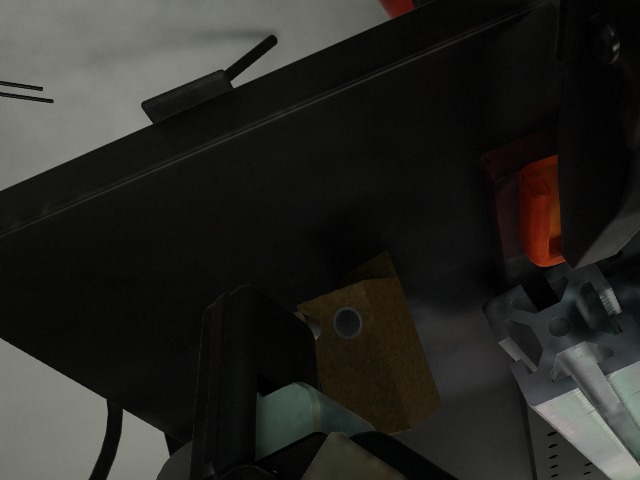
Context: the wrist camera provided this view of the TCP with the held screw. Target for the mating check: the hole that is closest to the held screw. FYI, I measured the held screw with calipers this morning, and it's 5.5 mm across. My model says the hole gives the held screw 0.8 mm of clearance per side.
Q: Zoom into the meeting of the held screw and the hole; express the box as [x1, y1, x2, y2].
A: [270, 270, 380, 380]
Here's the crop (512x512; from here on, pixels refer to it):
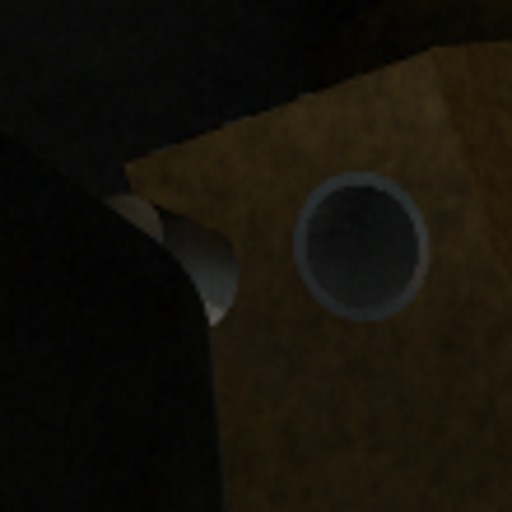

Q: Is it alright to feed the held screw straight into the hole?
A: Not yet. Swing the held screw's rear end 20° toward the bottom of the picture and 2° toward the viewer, pivoting on its leading end. Then guide it straight in.
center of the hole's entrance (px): (361, 246)
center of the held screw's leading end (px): (197, 281)
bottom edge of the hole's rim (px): (376, 308)
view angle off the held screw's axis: 36°
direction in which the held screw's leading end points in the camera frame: [0.54, 0.34, 0.77]
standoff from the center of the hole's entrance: 20.8 mm
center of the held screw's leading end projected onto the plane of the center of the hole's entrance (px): (365, 241)
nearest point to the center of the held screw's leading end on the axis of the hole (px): (192, 287)
